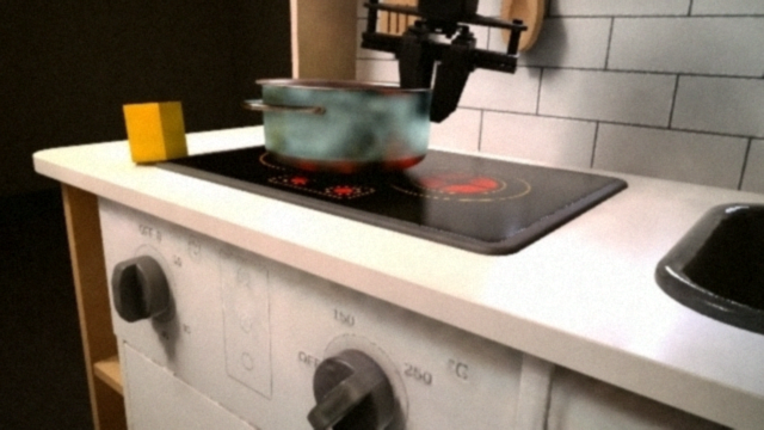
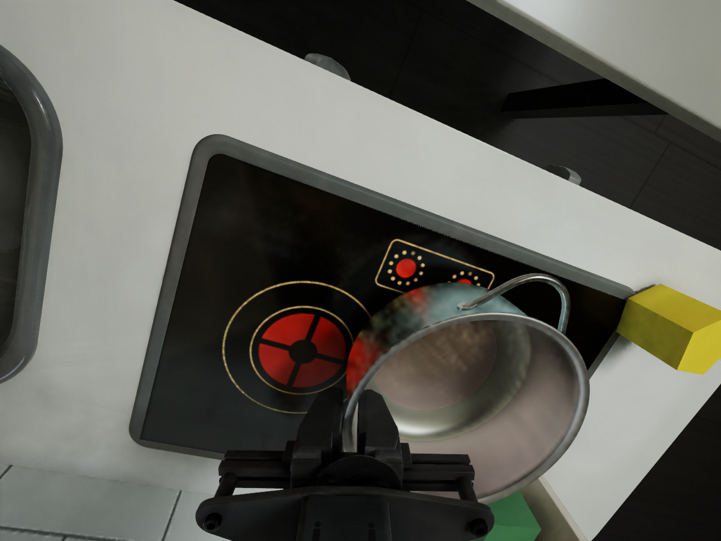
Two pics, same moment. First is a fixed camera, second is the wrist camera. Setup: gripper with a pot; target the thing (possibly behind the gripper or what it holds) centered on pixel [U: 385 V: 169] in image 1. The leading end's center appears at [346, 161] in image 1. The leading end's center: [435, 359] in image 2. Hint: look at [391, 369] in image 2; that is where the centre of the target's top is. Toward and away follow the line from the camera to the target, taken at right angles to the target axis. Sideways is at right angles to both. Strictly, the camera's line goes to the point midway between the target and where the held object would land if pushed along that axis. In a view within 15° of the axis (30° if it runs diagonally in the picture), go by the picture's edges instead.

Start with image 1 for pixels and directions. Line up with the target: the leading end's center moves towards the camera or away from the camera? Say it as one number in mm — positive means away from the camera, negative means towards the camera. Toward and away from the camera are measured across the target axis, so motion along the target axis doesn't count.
+0.7
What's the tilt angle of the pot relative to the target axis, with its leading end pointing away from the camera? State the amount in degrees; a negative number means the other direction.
-1
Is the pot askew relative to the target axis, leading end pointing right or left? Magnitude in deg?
1° left
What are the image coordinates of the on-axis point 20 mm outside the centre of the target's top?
[386, 141]
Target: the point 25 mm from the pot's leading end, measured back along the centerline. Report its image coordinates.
[347, 125]
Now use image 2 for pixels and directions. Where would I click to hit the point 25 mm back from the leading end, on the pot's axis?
[449, 386]
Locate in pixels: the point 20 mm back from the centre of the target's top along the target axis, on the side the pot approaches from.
[399, 391]
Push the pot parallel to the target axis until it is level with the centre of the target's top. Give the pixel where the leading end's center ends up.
[432, 354]
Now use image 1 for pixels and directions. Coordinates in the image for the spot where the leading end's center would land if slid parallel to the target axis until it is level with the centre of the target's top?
[346, 169]
